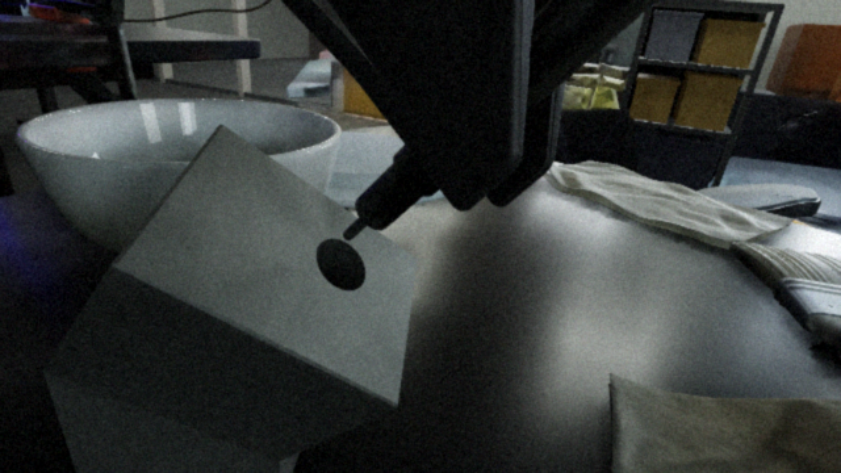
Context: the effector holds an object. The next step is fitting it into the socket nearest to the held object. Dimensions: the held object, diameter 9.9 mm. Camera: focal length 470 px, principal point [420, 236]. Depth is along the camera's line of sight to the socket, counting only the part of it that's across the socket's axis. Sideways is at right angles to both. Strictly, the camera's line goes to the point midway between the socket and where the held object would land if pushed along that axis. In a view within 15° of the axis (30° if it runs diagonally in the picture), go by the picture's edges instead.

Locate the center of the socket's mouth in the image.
[341, 264]
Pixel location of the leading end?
[345, 237]
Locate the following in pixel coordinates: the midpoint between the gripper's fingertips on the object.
[511, 186]
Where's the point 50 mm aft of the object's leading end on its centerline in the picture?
[538, 57]
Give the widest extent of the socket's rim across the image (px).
59 px
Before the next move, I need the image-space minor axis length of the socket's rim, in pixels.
41 px
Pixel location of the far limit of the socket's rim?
[356, 251]
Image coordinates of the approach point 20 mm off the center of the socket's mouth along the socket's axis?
[402, 214]
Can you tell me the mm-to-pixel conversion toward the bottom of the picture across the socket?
4.7
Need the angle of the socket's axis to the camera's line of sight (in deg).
46°
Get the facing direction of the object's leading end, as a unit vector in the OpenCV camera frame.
[-0.64, 0.52, 0.57]
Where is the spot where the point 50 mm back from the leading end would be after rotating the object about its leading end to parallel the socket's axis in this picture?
[545, 66]
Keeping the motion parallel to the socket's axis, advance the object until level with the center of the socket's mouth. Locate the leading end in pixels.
[329, 251]
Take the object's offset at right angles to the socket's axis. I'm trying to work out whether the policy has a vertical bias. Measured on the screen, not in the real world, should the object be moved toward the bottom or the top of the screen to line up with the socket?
Bottom
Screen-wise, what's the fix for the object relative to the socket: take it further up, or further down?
Take it further down on the screen.
